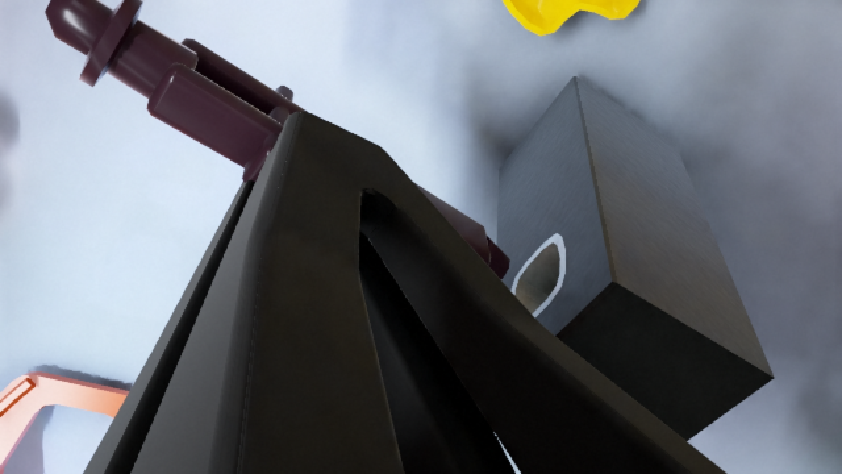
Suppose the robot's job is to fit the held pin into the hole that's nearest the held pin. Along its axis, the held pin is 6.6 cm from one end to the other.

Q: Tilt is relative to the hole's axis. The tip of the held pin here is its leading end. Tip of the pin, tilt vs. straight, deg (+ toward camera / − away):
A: -13.5°
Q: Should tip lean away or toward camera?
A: toward
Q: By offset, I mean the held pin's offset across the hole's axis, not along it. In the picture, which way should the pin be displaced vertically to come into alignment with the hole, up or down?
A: Up
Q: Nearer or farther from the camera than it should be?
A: nearer
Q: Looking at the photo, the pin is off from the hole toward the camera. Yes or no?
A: Yes
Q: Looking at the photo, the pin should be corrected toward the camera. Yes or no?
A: No
